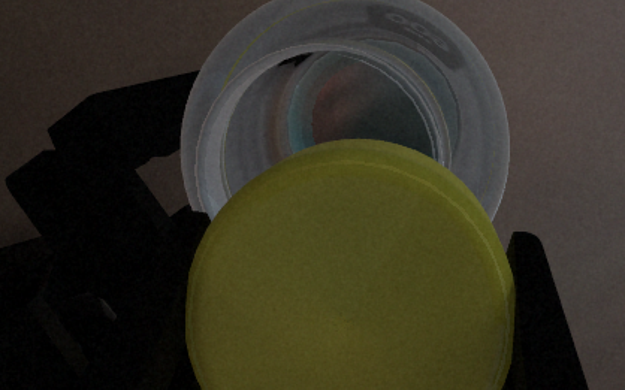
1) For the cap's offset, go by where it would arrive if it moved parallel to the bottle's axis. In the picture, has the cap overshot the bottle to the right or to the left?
It has overshot to the right.

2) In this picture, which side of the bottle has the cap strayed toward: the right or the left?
It has strayed toward the right.

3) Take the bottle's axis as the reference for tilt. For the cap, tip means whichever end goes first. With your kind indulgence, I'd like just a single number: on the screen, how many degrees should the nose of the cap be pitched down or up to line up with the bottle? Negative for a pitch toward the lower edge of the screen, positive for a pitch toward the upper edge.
-2°

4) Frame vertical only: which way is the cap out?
Toward the bottom

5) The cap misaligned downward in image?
Yes

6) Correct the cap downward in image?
No
